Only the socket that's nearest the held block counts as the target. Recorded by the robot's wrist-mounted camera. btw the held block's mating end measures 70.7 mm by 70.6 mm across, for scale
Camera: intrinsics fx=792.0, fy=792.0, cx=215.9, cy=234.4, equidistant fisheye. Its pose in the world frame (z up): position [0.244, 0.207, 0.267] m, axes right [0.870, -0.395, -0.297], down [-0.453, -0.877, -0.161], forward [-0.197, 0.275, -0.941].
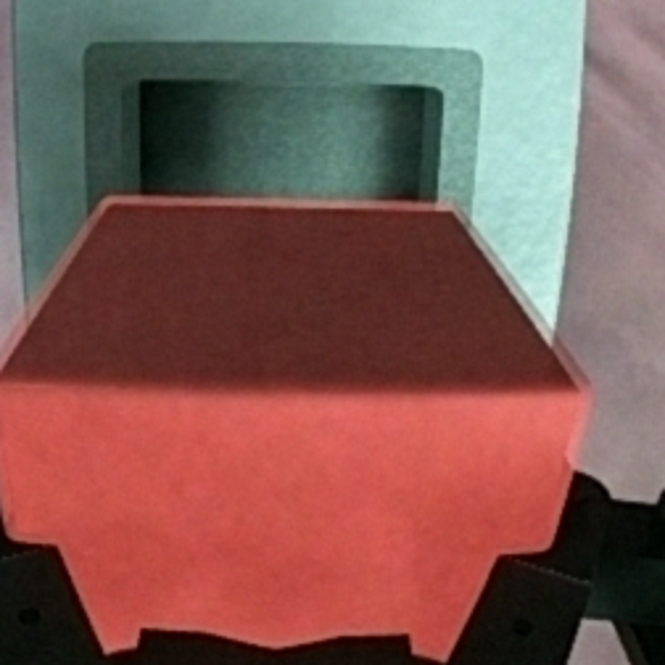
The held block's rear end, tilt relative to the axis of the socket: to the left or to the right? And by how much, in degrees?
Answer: 0 degrees
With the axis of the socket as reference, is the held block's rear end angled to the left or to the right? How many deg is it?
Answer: 0 degrees
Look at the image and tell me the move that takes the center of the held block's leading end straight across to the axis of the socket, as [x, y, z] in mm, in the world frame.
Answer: [9.1, 14.5, 7.6]
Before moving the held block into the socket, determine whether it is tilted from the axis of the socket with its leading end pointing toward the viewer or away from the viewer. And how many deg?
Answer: 4 degrees toward
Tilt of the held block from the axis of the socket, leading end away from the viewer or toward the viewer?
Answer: toward
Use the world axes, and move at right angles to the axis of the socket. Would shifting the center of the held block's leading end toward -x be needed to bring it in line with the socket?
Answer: no
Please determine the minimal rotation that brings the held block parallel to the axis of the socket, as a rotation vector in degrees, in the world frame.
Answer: [-4, 1, 1]
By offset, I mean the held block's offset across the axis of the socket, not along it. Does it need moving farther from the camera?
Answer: No.
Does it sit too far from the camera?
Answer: Yes.
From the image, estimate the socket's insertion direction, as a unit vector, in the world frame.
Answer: [0.00, 0.46, -0.89]
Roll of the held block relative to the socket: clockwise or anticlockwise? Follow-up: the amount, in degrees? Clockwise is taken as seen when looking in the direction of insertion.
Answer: 0 degrees
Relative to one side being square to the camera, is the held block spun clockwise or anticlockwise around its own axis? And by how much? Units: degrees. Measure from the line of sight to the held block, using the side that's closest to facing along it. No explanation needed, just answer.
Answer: 1 degree clockwise
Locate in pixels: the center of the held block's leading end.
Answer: x=276, y=360
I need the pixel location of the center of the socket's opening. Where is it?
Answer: x=279, y=239
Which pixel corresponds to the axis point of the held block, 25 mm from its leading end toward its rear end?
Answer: x=276, y=426
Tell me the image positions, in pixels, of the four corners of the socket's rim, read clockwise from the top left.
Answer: x=120, y=79, x=444, y=86, x=420, y=385, x=128, y=375
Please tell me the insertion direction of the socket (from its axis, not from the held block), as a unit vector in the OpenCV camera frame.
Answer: [0.08, -0.26, 0.96]
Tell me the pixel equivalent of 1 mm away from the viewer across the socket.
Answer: 4.2
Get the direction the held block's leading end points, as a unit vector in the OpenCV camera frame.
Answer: [0.07, -0.33, 0.94]
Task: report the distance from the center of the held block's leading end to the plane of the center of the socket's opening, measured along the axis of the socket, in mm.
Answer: 25.7
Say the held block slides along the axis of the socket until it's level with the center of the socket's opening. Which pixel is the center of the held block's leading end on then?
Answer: x=277, y=315
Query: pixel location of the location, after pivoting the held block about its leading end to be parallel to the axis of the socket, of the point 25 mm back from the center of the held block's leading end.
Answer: x=275, y=417
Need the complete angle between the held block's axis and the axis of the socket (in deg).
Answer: 4
